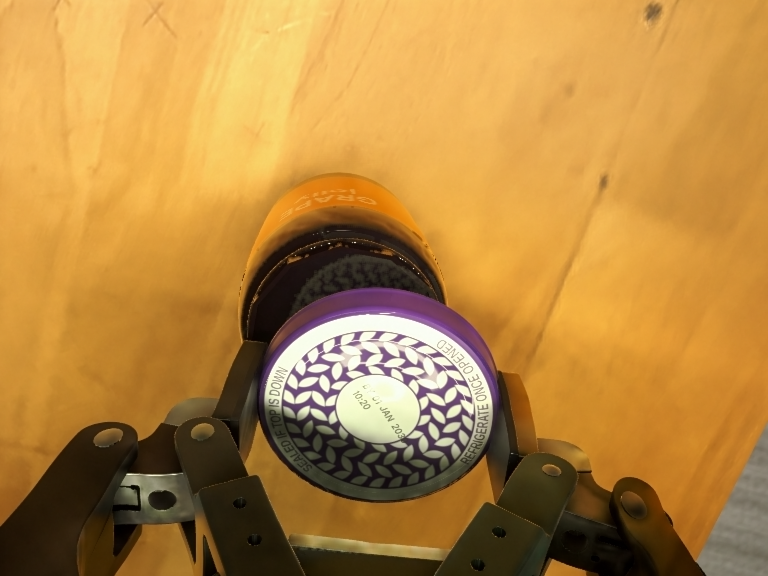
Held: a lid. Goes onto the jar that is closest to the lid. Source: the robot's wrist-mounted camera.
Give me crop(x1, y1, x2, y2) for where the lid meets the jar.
crop(180, 146, 610, 576)
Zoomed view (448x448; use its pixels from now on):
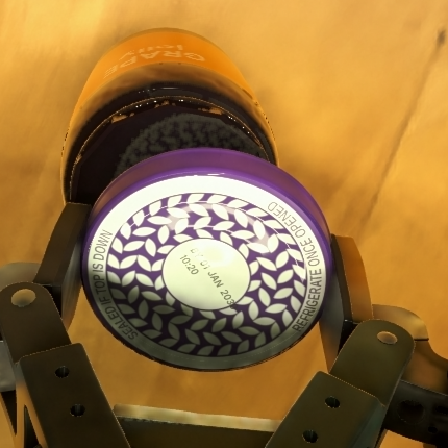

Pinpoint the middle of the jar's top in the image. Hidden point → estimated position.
(173, 206)

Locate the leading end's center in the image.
(207, 256)

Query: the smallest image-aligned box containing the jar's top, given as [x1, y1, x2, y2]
[69, 106, 276, 299]

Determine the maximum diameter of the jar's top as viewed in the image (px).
209

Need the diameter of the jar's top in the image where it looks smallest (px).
192

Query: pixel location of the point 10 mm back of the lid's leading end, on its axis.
(205, 279)

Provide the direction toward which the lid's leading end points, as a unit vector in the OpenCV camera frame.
[0.04, -0.46, 0.89]

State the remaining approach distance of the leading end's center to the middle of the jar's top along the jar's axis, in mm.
16 mm

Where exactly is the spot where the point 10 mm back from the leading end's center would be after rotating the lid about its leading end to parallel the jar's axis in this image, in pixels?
(210, 272)

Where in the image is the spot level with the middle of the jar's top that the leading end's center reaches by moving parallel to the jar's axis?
(203, 232)

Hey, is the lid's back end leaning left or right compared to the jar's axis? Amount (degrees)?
8.3 degrees left

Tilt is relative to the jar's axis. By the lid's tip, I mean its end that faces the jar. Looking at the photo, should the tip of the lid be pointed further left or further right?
It should be pointed further left.

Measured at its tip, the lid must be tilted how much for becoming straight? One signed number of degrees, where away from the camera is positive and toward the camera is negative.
+10.2°

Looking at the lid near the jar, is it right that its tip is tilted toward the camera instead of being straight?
Yes

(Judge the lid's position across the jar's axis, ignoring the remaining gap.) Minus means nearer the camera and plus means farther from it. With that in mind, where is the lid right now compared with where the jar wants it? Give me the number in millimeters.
+9 mm

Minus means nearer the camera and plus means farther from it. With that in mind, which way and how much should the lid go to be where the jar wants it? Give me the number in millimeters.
-9 mm
